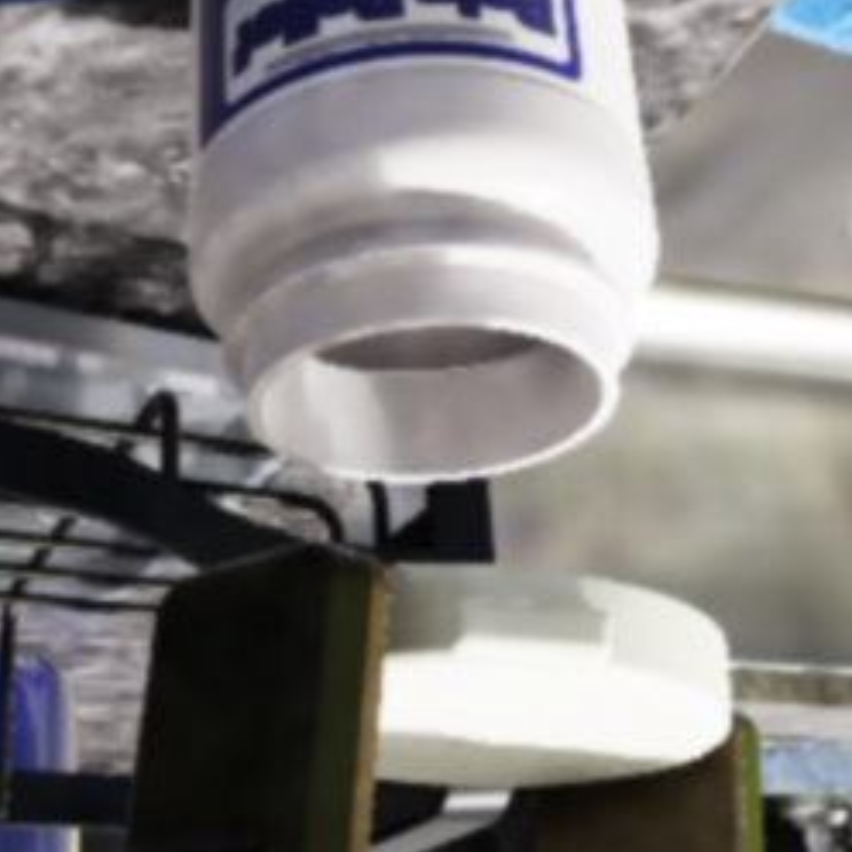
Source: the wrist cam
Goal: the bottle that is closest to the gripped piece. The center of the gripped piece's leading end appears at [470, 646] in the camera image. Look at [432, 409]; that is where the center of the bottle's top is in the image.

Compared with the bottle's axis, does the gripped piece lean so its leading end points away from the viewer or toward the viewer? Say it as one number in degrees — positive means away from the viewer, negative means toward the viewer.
0.0
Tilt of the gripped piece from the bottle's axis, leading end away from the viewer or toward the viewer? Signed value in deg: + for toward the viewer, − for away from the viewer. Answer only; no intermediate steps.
0.0
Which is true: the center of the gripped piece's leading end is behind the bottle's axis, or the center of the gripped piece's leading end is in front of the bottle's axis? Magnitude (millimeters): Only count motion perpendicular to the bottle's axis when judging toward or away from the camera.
9.8 mm in front
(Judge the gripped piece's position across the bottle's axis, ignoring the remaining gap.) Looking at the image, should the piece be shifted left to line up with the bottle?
Yes
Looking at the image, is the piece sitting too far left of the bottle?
No
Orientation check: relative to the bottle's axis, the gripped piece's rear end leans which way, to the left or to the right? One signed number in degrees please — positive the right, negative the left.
-5.4
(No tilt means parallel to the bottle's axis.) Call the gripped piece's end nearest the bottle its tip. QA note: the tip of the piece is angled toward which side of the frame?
Right
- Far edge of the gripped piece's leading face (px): [473, 709]
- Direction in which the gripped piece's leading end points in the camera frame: [0.03, -0.91, 0.41]
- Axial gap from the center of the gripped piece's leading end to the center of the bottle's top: 27.5 mm
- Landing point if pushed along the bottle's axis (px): [448, 363]
